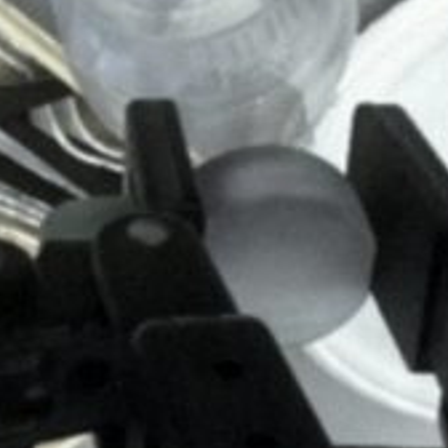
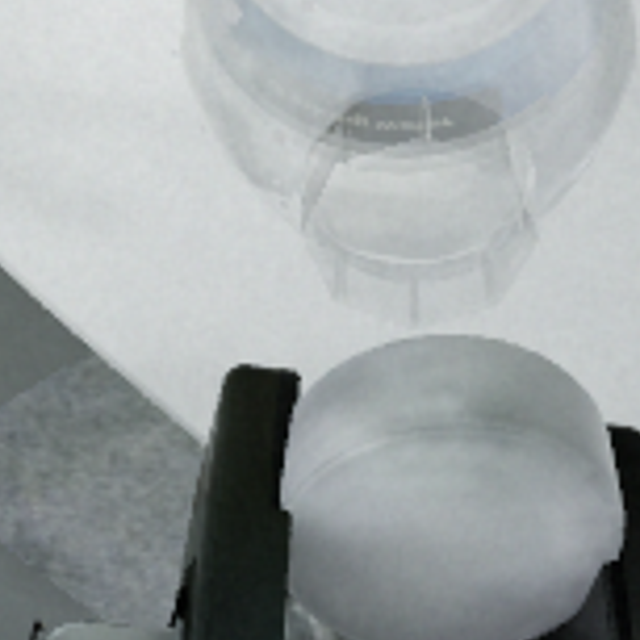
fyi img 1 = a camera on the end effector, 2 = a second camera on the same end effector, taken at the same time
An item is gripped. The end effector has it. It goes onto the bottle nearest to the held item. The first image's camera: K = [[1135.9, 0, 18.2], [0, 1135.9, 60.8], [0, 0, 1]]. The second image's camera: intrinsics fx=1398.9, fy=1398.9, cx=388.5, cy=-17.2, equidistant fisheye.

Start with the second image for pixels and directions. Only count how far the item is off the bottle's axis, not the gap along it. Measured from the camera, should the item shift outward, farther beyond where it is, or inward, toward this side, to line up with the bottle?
Inward
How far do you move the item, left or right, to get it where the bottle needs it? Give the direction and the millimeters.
0.7 mm left
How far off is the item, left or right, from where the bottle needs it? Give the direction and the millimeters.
0.7 mm right
